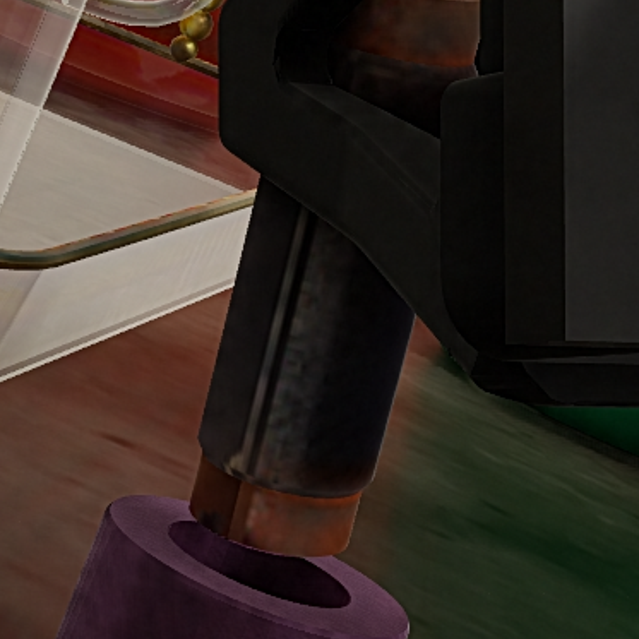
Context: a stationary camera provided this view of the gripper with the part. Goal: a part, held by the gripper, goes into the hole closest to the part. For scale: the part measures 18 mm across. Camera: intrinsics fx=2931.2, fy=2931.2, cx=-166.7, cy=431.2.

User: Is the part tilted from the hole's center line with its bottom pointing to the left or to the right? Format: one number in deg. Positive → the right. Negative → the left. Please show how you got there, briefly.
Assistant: Bottom at (267, 528)
50 mm back along its center line: (386, 51)
If it were straight, that would be at (456, 66)
The difference has a component of 70.0 px to the left
At about 10.45 px/mm, that's 70.0 / 10.45 = 6.7 mm
Its upper end leans asin(6.7 / 50) = 8° that way, so its bottom points to the right
Answer: 8
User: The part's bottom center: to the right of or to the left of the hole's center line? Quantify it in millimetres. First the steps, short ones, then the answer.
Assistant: Bottom at (267, 528), hole at (258, 563)
Gap along the axis ≈ 3.7 mm
Pushed straight in, it lands at (253, 561)
Its miss has a component of 5.6 px to the left
Scale that way ≈ 9.92 px/mm
Offset = 5.6 / 9.92 = 0.6 mm
Answer: left, 0.6 mm
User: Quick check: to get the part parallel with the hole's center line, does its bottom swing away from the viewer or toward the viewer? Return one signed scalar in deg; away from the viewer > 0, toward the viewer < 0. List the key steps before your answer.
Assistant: If it were straight, the part would be seen about 76° from end-on
It's seen about 71° from end-on
Its upper end leans 76 - 71 = 5° toward the viewer, so its bottom points away from the viewer
Answer: -5
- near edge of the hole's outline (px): (249, 587)
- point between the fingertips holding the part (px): (317, 69)
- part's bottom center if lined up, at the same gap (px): (272, 531)
